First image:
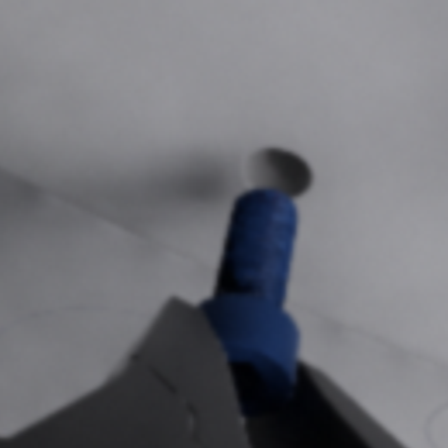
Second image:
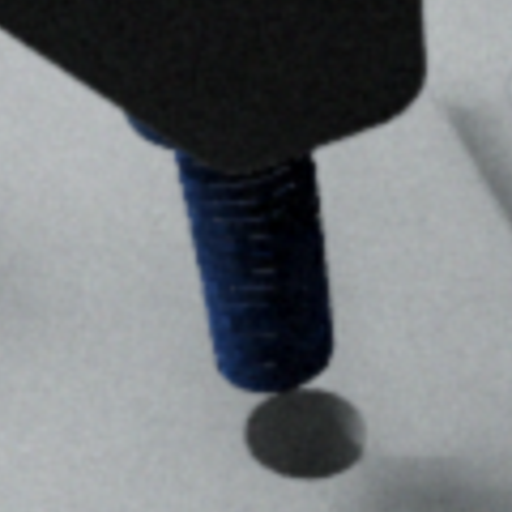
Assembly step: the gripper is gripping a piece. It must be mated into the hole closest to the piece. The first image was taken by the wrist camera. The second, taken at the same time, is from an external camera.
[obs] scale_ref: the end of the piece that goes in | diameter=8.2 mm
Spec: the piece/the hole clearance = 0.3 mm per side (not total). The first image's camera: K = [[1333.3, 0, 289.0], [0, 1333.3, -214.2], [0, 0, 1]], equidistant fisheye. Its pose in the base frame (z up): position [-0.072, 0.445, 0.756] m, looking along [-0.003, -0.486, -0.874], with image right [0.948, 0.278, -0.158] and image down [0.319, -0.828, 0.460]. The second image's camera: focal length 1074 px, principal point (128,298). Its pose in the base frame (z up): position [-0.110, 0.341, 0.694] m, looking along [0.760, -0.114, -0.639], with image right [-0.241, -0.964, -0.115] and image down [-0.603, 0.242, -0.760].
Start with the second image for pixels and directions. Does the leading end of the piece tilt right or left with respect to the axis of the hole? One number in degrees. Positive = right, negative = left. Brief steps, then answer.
Leading end at (274,353)
10 mm back along its center line: (258,238)
If it were straight, that would be at (270,237)
The difference has a component of 11.9 px left
At about 15.97 px/mm, that's 11.9 / 15.97 = 0.7 mm
Its back end leans asin(0.7 / 10) = 4° that way, so its leading end points right
Answer: 4
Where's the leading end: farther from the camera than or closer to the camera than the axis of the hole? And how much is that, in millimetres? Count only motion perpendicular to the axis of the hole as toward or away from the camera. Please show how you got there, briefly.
The second image: leading end at (274,353), hole at (306,431)
The first image: leading end at (265,212), hole at (276,174)
Let g be the gap along the axis, d the offset away from the second image's camera, and s the offset to the right in the second image
s ≈ -2.1 mm
In the second image it looks 5.3 mm out along the axis: 0.68 g + 0.74 d + 0.01 s = 5.3
In the first image it looks -0.2 mm across the axis (right is positive): 0.9 d - 0.44 s = -0.2
Solving: g = 9.2 mm, d = -1.2 mm
Answer: 1.2 mm closer
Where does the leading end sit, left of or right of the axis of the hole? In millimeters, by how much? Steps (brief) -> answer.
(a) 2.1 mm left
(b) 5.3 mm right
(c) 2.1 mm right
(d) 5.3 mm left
Leading end at (274,353), hole at (306,431)
Gap along the axis ≈ 9.3 mm
Pushed straight in, it lands at (278,444)
Its miss has a component of 28.9 px left
Scale that way ≈ 13.52 px/mm
Offset = 28.9 / 13.52 = 2.1 mm
Answer: a
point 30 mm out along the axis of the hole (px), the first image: (232,352)
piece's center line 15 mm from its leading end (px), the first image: (249,298)
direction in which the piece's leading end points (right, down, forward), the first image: [0.11, -0.41, 0.90]
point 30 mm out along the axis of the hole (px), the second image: (302,74)
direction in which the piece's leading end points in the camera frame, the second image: [0.19, 0.76, 0.62]
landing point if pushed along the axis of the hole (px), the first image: (278,161)
